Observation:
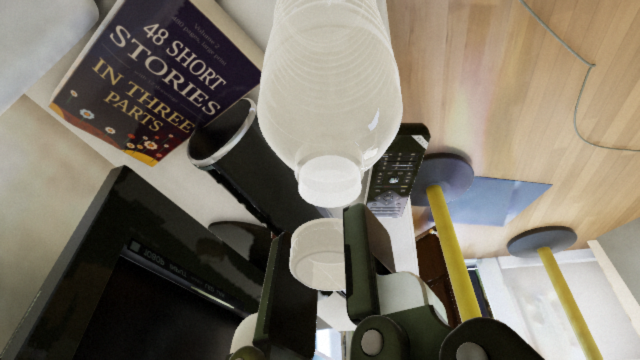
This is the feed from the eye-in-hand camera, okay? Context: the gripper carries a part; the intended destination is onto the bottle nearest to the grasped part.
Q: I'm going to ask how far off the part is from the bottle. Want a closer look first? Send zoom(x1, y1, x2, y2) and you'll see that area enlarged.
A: zoom(270, 150, 430, 310)
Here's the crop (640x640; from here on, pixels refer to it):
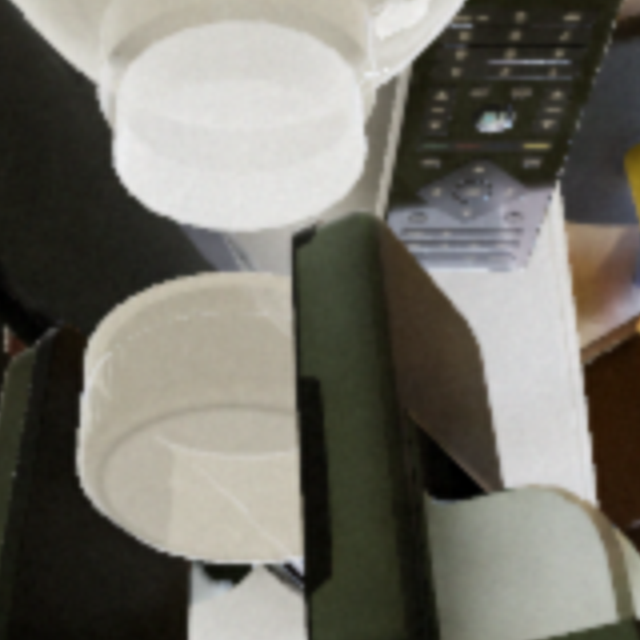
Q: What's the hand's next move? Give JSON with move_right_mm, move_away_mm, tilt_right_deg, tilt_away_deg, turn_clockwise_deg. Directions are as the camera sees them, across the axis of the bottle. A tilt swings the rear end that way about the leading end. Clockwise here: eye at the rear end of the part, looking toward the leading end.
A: {"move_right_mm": 0.1, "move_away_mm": -14.2, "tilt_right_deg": 1, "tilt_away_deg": 9, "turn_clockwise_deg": 0}
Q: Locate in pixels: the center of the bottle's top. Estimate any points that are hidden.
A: (239, 161)
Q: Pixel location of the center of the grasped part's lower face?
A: (240, 374)
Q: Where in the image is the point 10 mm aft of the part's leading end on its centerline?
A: (239, 473)
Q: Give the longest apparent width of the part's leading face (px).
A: 312 px
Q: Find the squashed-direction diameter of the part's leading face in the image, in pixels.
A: 191 px
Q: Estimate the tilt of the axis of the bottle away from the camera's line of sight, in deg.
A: 53°
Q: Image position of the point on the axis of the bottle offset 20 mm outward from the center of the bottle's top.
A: (242, 370)
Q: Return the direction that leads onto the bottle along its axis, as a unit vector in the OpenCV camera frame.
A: [0.01, -0.78, 0.63]
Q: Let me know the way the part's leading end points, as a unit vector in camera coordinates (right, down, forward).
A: [0.04, -0.66, 0.75]
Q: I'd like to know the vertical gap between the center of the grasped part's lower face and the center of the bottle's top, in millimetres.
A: 13.1 mm
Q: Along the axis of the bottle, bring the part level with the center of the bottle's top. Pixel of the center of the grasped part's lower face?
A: (239, 250)
